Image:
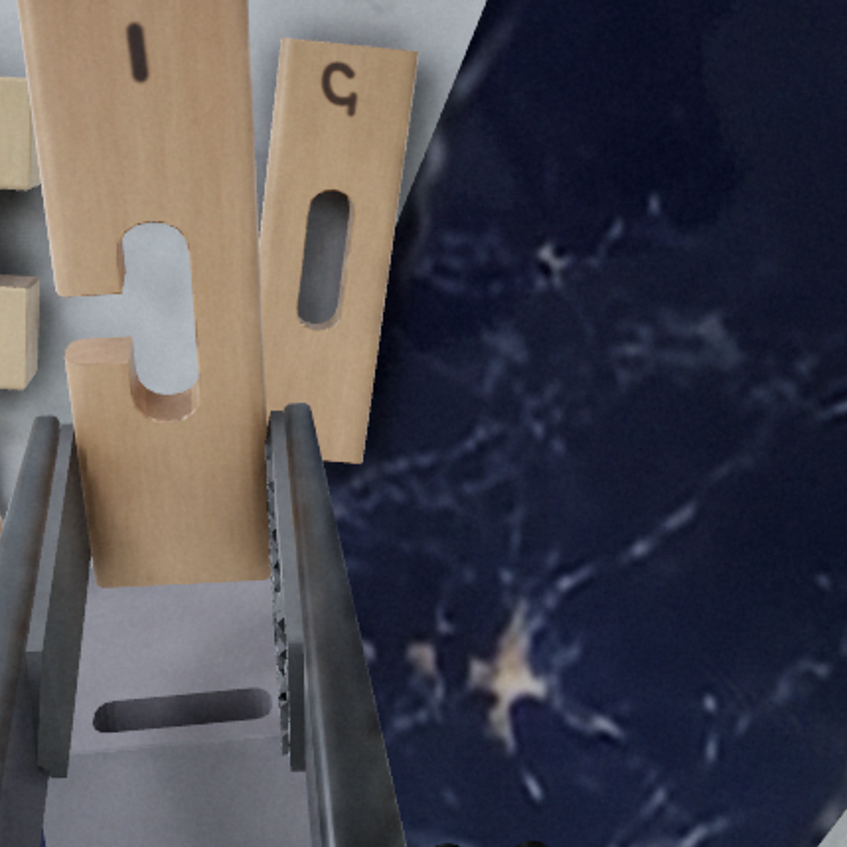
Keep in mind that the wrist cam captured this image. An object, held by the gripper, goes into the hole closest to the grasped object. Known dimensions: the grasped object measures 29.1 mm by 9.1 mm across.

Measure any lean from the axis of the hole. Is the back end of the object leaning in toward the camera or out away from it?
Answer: toward

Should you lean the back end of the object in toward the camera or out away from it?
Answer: away

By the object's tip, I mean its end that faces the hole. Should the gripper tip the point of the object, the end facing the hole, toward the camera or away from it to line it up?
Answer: Toward the camera

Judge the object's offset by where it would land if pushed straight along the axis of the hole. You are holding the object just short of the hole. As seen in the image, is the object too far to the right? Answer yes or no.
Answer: Yes

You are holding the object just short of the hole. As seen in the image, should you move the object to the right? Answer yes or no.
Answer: No

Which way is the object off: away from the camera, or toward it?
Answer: toward
